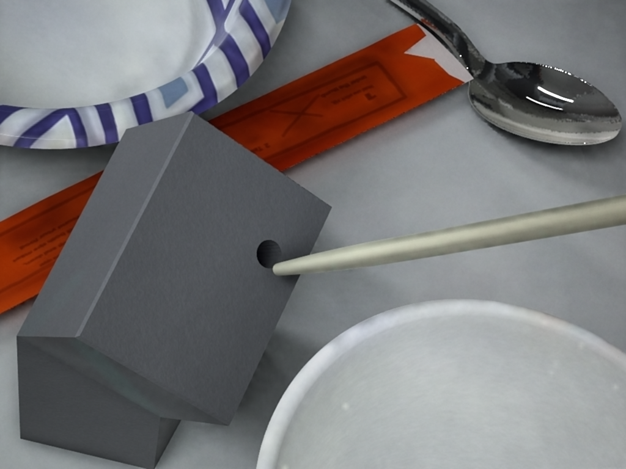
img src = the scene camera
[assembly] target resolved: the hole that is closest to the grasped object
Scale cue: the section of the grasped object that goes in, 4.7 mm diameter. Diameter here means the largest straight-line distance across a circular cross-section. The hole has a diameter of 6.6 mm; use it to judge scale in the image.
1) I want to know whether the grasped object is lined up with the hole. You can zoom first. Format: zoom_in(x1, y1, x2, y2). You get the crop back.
zoom_in(230, 220, 340, 330)
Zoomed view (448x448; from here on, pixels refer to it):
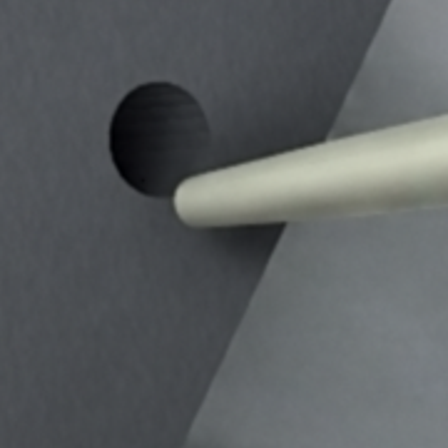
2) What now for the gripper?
Tilt the grasped object's back end 4.0° toward the bottom of the picture and 5.5° nearer to the camera, pivoting on its leading end. Shift the grasped object 3.7 mm toward the top of the picture and 1.2 mm further from the camera. Then guide it straight in.
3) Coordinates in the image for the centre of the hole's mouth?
(159,139)
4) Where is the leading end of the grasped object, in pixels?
(190,203)
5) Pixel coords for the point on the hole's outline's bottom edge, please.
(164,198)
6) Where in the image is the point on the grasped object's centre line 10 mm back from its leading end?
(296,184)
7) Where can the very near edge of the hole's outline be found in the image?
(108,143)
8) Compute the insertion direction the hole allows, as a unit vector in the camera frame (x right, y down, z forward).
[-0.52, 0.05, 0.85]
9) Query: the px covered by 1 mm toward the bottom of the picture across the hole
17.8
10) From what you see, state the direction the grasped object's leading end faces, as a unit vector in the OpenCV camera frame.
[-0.59, 0.13, 0.80]
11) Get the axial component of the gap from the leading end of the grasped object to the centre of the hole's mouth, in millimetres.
5.1
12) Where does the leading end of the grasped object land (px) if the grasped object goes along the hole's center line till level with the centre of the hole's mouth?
(145,206)
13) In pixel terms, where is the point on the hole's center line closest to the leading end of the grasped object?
(205,136)
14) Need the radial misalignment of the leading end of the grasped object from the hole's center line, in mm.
3.9
